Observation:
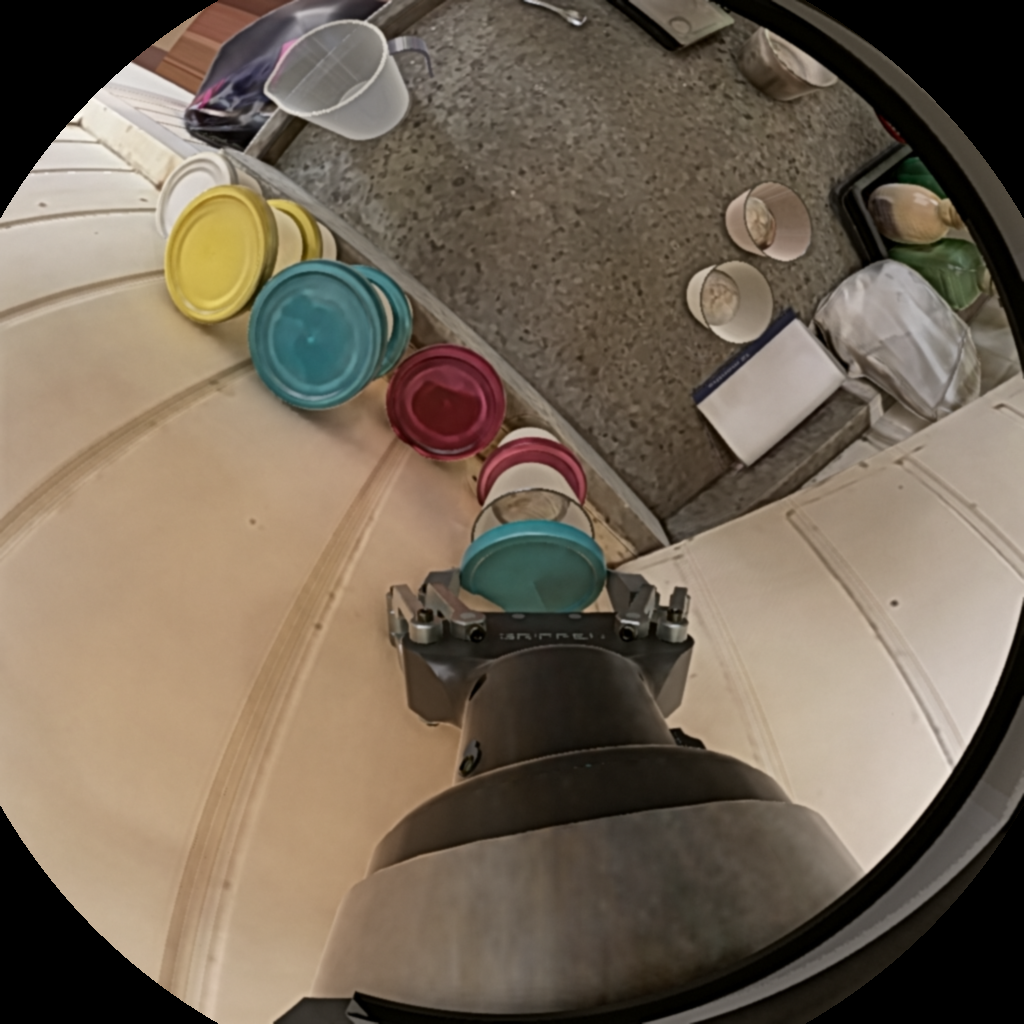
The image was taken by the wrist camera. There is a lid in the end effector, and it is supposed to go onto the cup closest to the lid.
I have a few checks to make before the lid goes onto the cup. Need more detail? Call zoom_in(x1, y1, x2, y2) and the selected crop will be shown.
zoom_in(430, 430, 680, 680)
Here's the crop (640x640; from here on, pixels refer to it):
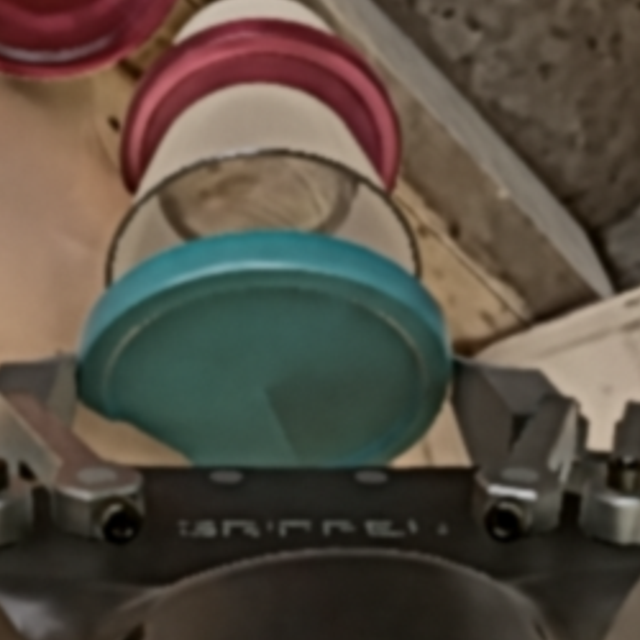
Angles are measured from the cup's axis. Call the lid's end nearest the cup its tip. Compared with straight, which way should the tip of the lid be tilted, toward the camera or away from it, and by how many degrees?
Away from the camera, 9°
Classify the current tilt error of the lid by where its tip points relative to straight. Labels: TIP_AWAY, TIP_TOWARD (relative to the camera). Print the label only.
TIP_TOWARD
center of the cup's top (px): (263, 289)
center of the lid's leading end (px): (263, 366)
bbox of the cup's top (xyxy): [104, 149, 422, 405]
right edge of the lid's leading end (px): (449, 356)
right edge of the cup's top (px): (423, 280)
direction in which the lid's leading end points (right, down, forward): [0.00, -0.67, 0.75]
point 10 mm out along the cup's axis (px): (265, 315)
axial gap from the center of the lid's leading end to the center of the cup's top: 28.8 mm
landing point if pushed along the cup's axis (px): (259, 287)
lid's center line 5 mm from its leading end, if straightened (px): (264, 382)
